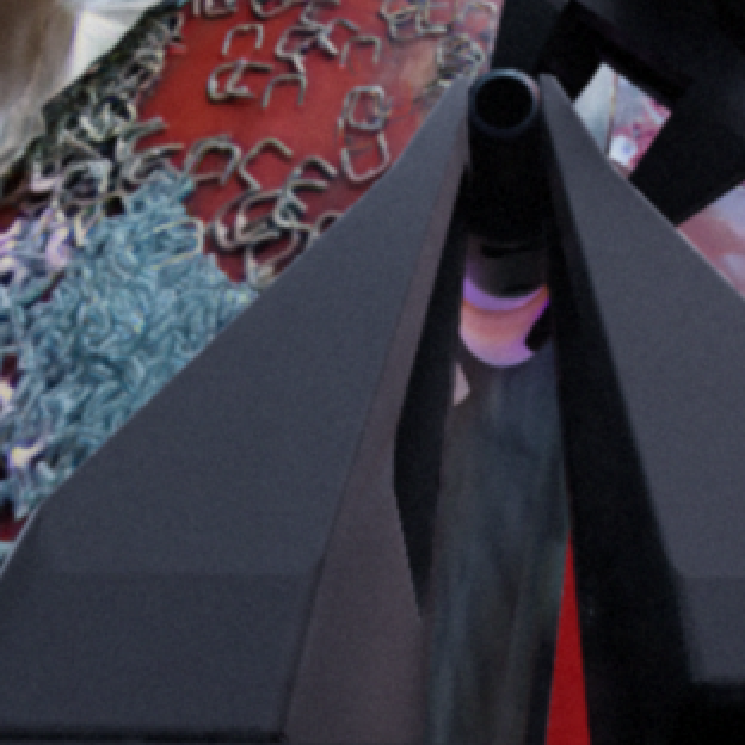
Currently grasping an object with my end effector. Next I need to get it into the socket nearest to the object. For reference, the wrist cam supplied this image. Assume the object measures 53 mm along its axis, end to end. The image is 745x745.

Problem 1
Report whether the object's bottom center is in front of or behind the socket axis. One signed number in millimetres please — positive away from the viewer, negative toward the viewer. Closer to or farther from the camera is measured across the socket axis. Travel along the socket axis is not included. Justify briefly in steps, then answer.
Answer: Bottom at (507, 230), socket at (498, 240)
Gap along the axis ≈ 8.4 mm
Pushed straight in, it lands at (508, 242)
Its miss has a component of 3.7 px toward the viewer
Scale that way ≈ 4.64 px/mm
Offset = 3.7 / 4.64 = 0.8 mm
So: -0.8

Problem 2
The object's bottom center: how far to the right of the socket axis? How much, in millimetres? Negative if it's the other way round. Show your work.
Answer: Bottom at (507, 230), socket at (498, 240)
Gap along the axis ≈ 8.4 mm
Pushed straight in, it lands at (508, 242)
Its miss has a component of 10.1 px to the right
Scale that way ≈ 4.06 px/mm
Offset = 10.1 / 4.06 = 2.5 mm
So: 2.5

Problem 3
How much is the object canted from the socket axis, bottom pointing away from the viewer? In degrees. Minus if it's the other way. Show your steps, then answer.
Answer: If it were straight, the object would be seen about 17° from end-on
It's seen about 22° from end-on
Its rear end leans 22 - 17 = 5° away from the viewer, so its bottom points toward the viewer
So: -5

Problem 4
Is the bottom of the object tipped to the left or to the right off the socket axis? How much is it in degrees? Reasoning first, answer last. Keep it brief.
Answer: Bottom at (507, 230)
50 mm back along its center line: (503, 110)
If it were straight, that would be at (502, 130)
The difference has a component of 3.0 px to the right
At about 5.64 px/mm, that's 3.0 / 5.64 = 0.5 mm
Its rear end leans asin(0.5 / 50) = 1° that way, so its bottom points to the left
So: left, 1 degree

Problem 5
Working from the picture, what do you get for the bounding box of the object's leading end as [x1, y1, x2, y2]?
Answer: [450, 172, 565, 300]

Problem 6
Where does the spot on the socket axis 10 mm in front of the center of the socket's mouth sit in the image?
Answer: (496, 225)

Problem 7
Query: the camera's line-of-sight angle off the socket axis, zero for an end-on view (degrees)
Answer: 17 degrees

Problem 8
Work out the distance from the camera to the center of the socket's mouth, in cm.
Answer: 15.6 cm
